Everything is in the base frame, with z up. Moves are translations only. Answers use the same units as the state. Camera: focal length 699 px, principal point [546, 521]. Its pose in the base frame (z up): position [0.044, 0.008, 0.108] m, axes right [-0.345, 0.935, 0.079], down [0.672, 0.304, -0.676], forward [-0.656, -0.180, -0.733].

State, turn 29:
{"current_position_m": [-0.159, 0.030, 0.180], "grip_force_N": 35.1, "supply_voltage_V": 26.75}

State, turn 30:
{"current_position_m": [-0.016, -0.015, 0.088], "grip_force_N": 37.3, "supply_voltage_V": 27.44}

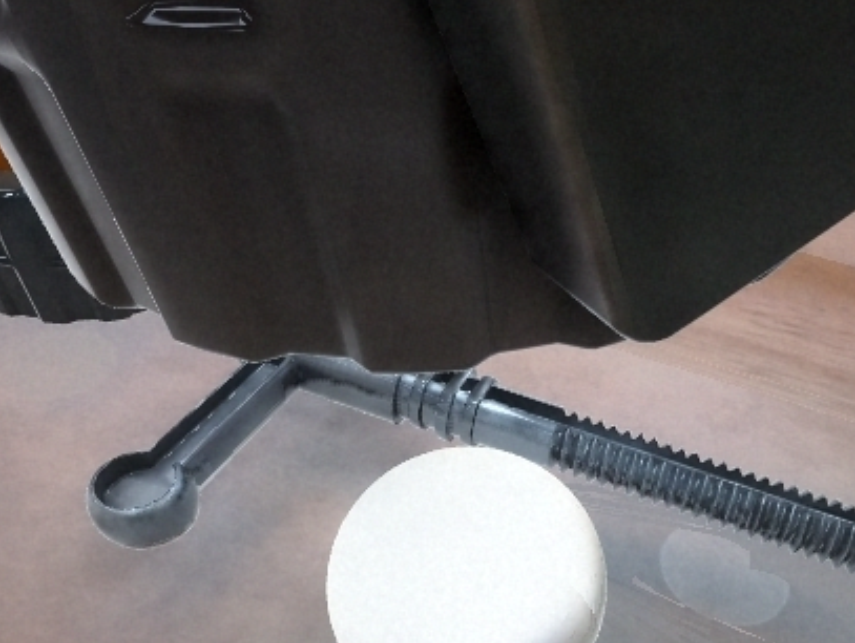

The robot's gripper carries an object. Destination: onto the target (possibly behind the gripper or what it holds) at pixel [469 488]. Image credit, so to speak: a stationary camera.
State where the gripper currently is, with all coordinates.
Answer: [-0.016, -0.015, 0.088]

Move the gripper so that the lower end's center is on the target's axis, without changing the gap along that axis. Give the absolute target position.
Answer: [-0.011, -0.012, 0.088]

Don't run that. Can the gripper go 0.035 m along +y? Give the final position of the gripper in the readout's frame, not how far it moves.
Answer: [-0.016, 0.020, 0.088]
